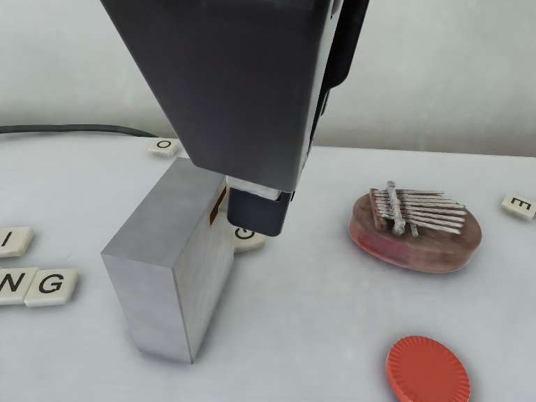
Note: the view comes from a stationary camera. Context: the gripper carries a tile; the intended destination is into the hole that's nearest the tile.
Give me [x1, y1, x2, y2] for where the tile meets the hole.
[170, 140, 270, 240]
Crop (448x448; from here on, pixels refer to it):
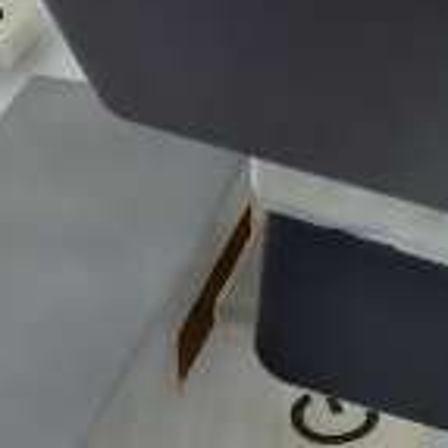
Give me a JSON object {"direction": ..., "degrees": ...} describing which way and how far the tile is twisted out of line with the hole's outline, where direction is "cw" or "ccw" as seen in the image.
{"direction": "ccw", "degrees": 5}
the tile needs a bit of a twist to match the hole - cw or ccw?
cw
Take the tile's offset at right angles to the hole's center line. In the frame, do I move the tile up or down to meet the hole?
down
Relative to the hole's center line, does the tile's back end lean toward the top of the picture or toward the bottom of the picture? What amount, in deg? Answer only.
0 degrees
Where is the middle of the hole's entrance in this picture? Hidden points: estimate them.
(217, 290)
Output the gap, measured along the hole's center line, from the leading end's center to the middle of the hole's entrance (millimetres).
1.6 mm
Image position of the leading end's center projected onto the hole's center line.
(233, 293)
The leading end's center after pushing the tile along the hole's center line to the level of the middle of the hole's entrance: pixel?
(231, 252)
